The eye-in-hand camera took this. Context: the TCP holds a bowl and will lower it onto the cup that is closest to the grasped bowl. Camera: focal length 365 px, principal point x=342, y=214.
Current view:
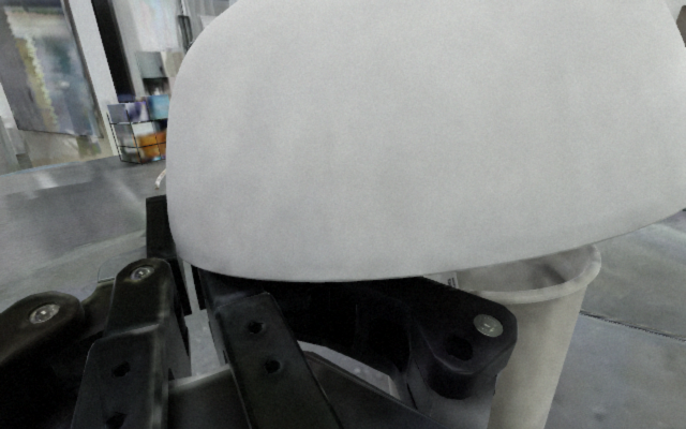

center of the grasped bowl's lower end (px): x=404, y=183
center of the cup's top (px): x=472, y=236
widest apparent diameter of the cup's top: 235 px
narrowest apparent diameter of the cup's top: 93 px
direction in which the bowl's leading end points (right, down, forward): [0.18, 0.95, 0.25]
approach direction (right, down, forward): [0.07, 0.93, 0.35]
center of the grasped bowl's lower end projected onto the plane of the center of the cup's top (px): x=405, y=244
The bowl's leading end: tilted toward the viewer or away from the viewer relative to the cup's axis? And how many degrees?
toward, 4 degrees
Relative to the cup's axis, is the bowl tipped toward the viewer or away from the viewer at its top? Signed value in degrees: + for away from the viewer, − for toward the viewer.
4
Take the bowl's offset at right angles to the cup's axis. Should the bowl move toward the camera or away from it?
away
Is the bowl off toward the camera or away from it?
toward
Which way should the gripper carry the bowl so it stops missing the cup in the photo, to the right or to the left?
It should carry it to the right.
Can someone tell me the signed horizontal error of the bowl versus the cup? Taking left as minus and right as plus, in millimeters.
-27.5 mm
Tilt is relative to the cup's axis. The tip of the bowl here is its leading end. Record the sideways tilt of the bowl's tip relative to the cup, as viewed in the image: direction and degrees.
Right, 8°
